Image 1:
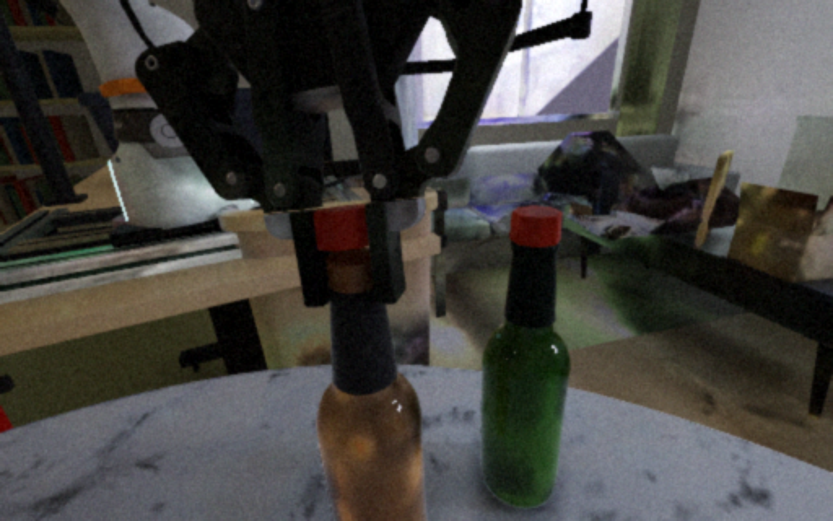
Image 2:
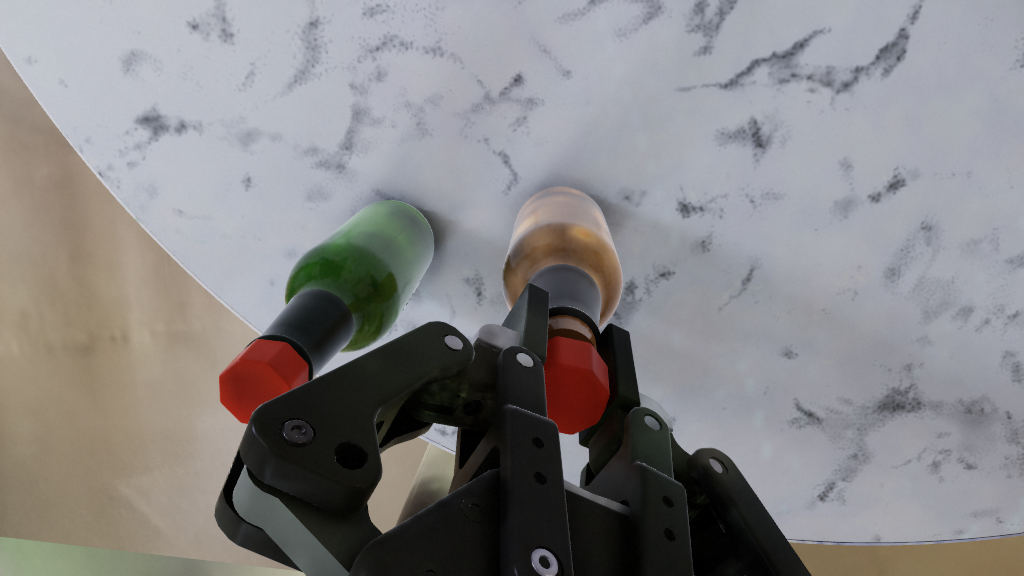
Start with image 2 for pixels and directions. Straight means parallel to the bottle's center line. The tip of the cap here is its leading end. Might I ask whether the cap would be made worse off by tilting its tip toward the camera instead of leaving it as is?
Yes
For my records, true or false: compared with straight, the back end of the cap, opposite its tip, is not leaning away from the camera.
False
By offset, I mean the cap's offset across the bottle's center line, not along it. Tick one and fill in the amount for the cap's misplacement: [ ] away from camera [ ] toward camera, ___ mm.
Away from camera, 1.8 mm
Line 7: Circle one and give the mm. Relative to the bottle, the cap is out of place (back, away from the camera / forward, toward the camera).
Back, away from the camera, 1.8 mm
